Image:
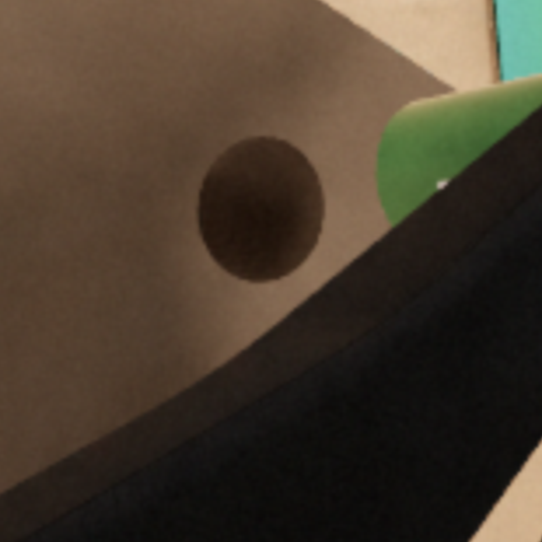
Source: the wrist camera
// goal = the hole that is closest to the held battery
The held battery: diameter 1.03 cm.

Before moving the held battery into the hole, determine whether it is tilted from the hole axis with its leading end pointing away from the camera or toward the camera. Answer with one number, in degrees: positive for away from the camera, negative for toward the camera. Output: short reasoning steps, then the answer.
If it were straight, the held battery would be seen about 33° from end-on
It's seen about 45° from end-on
Its tail end leans 45 - 33 = 12° away from the camera, so its leading end points toward the camera
Answer: -12
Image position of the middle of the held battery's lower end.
[425, 177]
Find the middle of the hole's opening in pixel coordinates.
[262, 207]
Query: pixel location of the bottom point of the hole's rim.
[271, 281]
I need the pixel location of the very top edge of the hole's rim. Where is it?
[254, 136]
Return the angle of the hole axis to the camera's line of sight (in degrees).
26°
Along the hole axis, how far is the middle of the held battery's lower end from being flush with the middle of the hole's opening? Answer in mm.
26.3 mm
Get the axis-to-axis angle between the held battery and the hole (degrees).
12°
